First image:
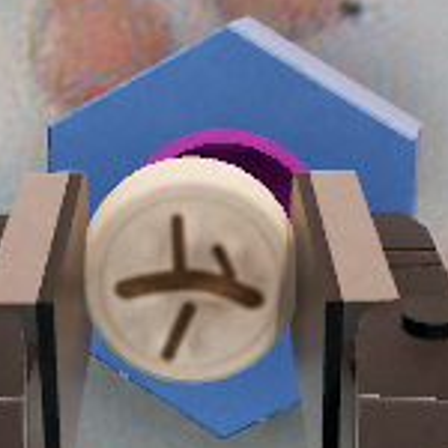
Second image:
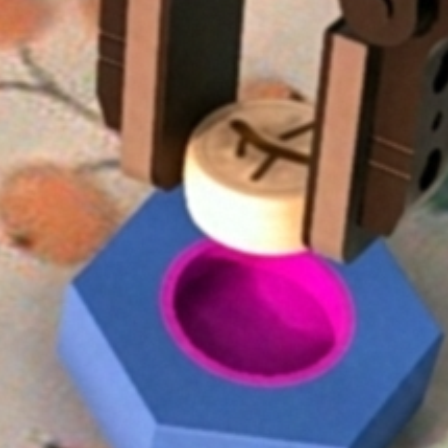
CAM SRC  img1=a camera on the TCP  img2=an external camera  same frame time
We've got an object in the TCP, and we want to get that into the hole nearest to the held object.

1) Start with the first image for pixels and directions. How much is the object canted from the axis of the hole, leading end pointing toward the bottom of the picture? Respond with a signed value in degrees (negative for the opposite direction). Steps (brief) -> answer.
Leading end at (190, 256)
10 mm back along its center line: (190, 283)
If it were straight, that would be at (172, 276)
The difference has a component of 7.2 px toward the bottom of the picture
At about 8.75 px/mm, that's 7.2 / 8.75 = 0.8 mm
Its rear end leans asin(0.8 / 10) = 5° that way, so its leading end points toward the top of the picture
Answer: -5
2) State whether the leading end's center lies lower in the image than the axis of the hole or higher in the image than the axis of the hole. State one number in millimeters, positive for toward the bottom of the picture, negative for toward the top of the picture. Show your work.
Leading end at (190, 256), hole at (224, 237)
Gap along the axis ≈ 26.8 mm
Pushed straight in, it lands at (229, 212)
Its miss has a component of 25.1 px toward the top of the picture
Scale that way ≈ 7.16 px/mm
Offset = 25.1 / 7.16 = 3.5 mm
Answer: -3.5
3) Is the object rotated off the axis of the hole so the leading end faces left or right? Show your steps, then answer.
Leading end at (190, 256)
10 mm back along its center line: (190, 283)
If it were straight, that would be at (172, 276)
The difference has a component of 17.3 px right
At about 8.81 px/mm, that's 17.3 / 8.81 = 2.0 mm
Its rear end leans asin(2.0 / 10) = 12° that way, so its leading end points left
Answer: Left
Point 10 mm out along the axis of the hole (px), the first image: (211, 253)
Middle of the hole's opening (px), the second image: (258, 307)
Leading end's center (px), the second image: (270, 203)
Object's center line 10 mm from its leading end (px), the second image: (272, 148)
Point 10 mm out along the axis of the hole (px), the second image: (268, 265)
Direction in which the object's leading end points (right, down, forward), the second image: [-0.05, 0.68, 0.73]
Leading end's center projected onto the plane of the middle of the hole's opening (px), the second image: (242, 319)
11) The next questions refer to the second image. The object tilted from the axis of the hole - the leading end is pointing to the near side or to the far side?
Near side
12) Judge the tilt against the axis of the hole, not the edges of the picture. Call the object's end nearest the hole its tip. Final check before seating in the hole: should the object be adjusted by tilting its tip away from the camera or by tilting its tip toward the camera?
It should be adjusted by tilting its tip 9° away from the camera.
